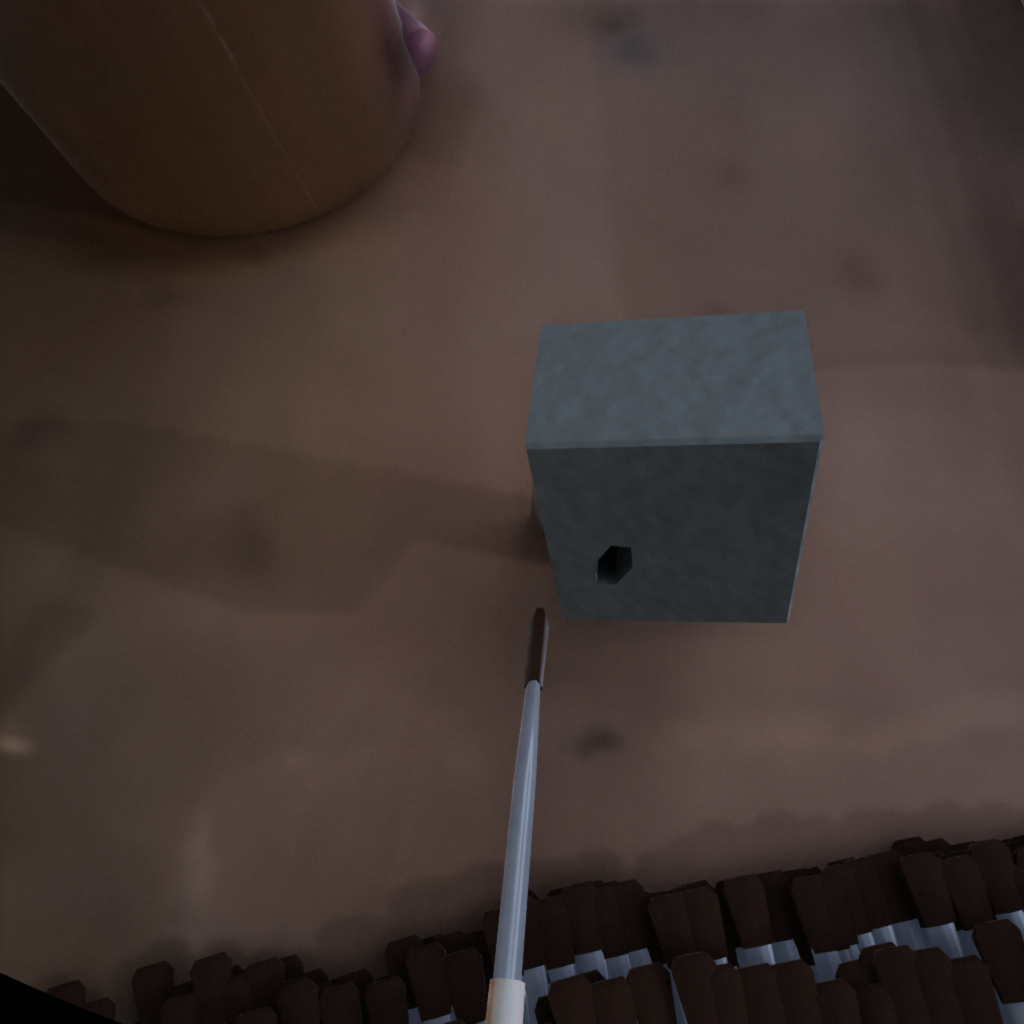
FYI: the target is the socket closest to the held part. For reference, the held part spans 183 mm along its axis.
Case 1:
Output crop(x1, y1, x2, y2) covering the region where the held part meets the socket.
crop(380, 490, 850, 960)
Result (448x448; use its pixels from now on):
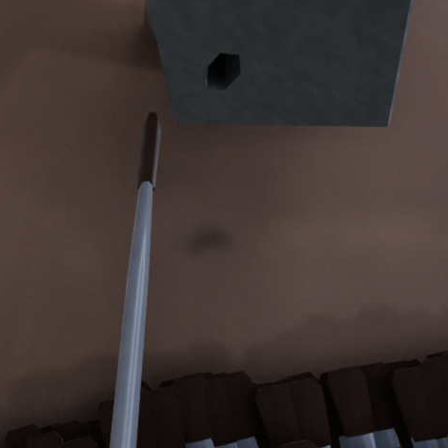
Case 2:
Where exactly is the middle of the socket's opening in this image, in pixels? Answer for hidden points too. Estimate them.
(222, 72)
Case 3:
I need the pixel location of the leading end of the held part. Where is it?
(152, 119)
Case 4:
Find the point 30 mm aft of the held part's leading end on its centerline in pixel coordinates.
(131, 355)
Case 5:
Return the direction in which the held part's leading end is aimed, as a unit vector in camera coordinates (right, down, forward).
[0.10, -0.79, 0.60]
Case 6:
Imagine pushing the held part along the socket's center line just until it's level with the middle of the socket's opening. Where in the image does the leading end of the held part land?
(158, 64)
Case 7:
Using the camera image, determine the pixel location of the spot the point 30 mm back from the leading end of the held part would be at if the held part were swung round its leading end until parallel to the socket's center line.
(126, 353)
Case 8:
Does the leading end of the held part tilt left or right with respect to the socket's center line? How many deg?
left, 1 degree
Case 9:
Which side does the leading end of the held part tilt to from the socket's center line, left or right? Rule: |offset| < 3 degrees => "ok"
ok
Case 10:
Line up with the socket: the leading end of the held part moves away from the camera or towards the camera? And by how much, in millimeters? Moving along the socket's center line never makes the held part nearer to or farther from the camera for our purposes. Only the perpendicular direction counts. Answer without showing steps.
away, 0.5 mm
